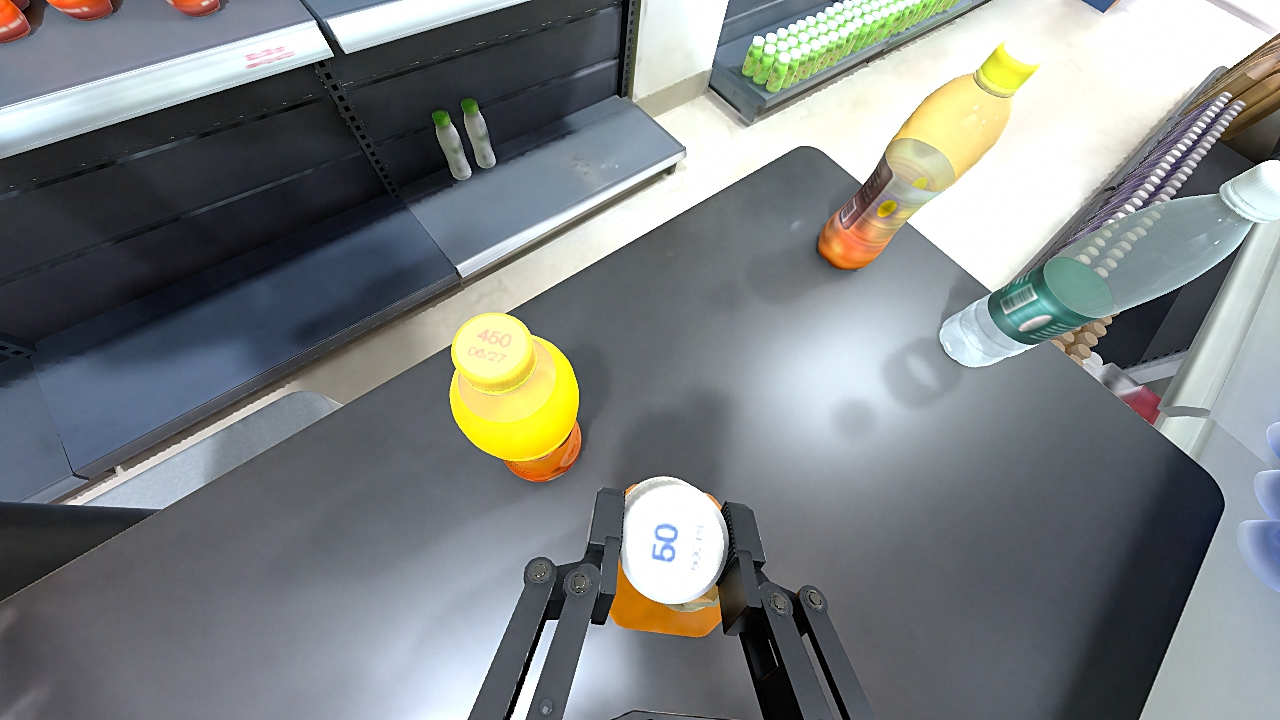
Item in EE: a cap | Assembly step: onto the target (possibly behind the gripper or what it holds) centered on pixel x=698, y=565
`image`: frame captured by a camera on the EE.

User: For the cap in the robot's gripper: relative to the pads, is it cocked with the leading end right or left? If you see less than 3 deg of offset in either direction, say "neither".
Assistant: neither

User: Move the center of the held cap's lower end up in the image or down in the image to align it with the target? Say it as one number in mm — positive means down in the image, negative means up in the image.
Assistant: 12.0

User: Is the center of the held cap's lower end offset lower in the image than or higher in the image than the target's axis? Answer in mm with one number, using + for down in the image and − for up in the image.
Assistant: -12.0

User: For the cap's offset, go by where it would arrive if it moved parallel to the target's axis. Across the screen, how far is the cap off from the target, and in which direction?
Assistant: 13.4 mm to the left

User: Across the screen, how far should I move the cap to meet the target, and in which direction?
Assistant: 13.4 mm to the right

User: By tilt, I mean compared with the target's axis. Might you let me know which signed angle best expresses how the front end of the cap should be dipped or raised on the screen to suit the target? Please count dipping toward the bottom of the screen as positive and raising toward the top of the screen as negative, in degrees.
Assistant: +13°

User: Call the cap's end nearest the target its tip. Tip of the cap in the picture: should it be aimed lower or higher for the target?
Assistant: lower
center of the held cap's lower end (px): (663, 527)
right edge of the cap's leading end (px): (711, 527)
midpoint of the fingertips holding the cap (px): (669, 507)
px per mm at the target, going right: 2.8
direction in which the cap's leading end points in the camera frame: [-0.11, 0.18, 0.98]
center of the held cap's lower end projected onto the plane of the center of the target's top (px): (658, 527)
